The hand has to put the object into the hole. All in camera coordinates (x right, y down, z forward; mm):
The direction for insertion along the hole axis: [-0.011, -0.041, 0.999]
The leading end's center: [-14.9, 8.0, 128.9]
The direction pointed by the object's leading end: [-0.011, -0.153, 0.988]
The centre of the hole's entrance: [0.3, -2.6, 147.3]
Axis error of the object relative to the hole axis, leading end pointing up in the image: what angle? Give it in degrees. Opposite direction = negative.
6.5
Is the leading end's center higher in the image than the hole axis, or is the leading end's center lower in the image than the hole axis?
Lower
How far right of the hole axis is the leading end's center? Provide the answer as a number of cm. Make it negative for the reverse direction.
-1.5
